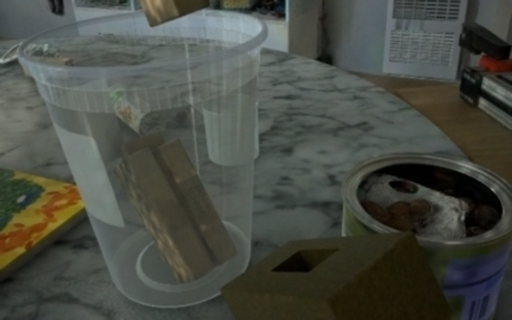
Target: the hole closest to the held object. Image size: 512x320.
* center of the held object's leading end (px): x=179, y=17
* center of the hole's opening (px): x=303, y=260
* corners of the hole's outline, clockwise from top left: x=269, y=271, x=299, y=250, x=340, y=248, x=308, y=272
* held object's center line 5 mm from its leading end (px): x=174, y=4
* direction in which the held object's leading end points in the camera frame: [0.32, 0.89, 0.32]
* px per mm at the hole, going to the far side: 0.7
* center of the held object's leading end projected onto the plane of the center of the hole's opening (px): x=303, y=262
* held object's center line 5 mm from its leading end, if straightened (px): x=173, y=5

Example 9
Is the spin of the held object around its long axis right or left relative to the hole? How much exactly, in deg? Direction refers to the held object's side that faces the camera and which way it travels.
right, 1 degree

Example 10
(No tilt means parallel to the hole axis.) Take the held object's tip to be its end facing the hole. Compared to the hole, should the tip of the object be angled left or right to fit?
Right.

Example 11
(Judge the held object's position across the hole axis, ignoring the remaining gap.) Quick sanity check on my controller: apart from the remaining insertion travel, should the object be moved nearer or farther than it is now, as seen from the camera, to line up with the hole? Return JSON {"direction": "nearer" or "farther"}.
{"direction": "farther"}

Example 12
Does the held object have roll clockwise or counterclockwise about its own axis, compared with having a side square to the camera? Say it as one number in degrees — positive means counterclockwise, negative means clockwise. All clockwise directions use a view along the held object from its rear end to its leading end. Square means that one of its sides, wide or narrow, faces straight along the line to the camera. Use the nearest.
+30

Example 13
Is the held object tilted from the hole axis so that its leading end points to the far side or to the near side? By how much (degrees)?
far side, 16 degrees

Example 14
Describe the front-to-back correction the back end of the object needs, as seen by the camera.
Leaning away from the camera
